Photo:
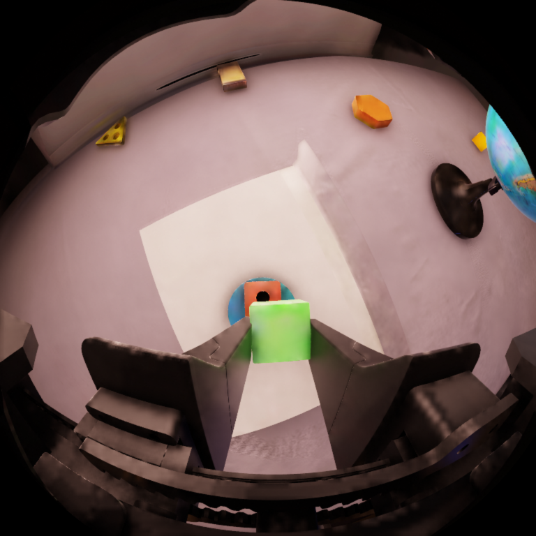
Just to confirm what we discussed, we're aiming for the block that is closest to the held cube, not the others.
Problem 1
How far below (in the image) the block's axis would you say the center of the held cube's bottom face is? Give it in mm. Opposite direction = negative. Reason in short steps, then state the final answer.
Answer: Leading end at (277, 324), block at (263, 312)
Gap along the axis ≈ 29.8 mm
Pushed straight on, it lands at (274, 318)
Its miss has a component of 6.2 px toward the bottom of the picture
Scale that way ≈ 1.41 px/mm
Offset = 6.2 / 1.41 = 4.4 mm
So: +4.4
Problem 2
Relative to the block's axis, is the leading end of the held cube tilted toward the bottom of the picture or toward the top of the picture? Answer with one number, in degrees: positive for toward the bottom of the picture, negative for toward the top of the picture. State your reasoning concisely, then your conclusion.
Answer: Leading end at (277, 324)
20 mm back along its center line: (280, 331)
If it were straight, that would be at (280, 329)
The difference has a component of 1.1 px toward the bottom of the picture
At about 2.04 px/mm, that's 1.1 / 2.04 = 0.5 mm
Its back end leans asin(0.5 / 20) = 1° that way, so its leading end points toward the top of the picture
So: -1
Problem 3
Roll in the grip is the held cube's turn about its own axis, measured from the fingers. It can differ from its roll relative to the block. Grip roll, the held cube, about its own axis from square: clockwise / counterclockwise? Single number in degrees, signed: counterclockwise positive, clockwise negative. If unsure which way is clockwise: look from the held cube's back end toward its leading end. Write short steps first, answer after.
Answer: Across its leading end, its midline runs from (253, 325) to (301, 322)
Square in the fingers, that would run from (253, 323) to (301, 324)
So it's rolled about 6° counterclockwise
So: +6
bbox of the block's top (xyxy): [243, 280, 283, 343]
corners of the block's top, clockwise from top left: (243, 281), (280, 280), (283, 341), (246, 343)
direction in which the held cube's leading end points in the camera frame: [-0.01, 0.09, 1.00]
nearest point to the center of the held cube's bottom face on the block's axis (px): (263, 316)
